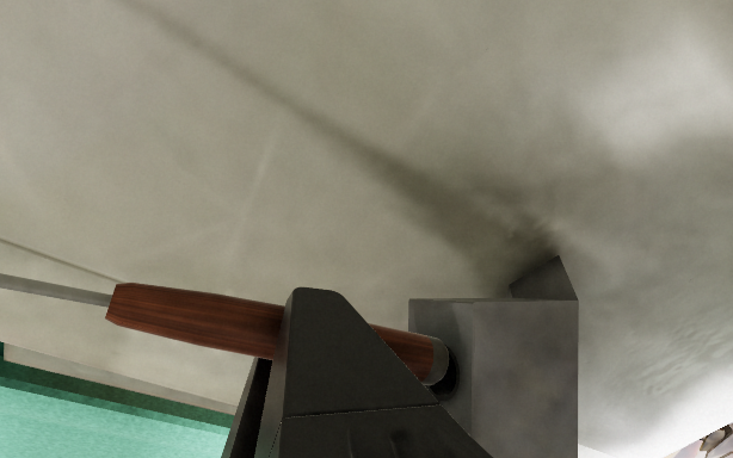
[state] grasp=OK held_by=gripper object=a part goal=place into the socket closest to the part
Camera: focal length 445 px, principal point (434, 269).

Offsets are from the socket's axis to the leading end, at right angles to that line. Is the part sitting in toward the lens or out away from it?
in
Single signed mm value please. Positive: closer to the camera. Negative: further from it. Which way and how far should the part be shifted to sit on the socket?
-4.5
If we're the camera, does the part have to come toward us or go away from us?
away from us
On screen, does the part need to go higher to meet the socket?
No
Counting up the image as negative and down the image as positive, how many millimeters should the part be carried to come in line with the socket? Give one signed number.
+2.5 mm
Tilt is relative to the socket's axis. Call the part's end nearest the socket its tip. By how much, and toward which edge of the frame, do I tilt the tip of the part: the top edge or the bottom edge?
14° toward the top edge
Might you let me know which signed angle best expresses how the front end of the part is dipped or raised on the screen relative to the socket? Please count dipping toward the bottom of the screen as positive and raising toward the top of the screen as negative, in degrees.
+14°
